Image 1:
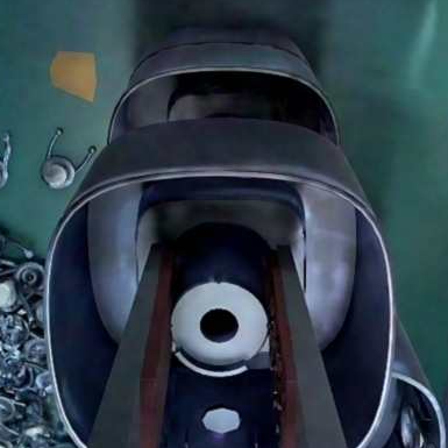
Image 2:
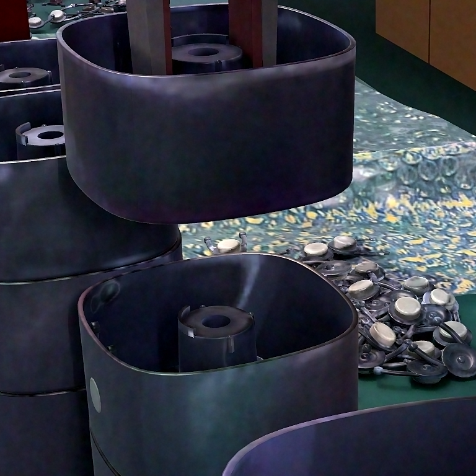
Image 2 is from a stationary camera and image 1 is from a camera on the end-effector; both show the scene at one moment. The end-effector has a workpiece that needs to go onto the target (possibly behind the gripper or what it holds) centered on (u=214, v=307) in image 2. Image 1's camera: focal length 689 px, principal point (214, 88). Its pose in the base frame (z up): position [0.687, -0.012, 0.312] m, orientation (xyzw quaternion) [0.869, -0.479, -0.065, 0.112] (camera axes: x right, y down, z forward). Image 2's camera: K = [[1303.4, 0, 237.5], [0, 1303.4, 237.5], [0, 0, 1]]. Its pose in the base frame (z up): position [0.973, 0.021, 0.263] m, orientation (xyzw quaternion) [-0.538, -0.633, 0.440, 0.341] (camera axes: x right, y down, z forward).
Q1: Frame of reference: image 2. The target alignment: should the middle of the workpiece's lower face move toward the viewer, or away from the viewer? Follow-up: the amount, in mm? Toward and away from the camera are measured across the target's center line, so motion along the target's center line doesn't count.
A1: Toward, 5 mm
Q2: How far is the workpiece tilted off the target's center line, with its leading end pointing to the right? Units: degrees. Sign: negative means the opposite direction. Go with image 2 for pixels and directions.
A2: -1
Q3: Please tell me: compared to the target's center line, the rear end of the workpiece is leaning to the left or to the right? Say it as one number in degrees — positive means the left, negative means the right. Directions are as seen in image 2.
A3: -1
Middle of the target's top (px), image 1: (224, 179)
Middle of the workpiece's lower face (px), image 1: (221, 250)
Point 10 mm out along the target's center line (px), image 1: (224, 190)
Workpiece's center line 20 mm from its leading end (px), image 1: (220, 286)
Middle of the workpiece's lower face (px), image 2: (206, 172)
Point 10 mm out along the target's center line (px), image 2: (213, 278)
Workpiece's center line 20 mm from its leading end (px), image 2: (205, 109)
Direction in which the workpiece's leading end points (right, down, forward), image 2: [0.02, 0.92, 0.38]
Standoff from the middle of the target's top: 44 mm
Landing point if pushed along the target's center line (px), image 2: (213, 301)
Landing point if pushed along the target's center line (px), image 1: (220, 191)
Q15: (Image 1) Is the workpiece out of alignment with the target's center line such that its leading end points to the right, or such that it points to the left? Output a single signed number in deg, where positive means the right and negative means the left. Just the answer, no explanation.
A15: 1
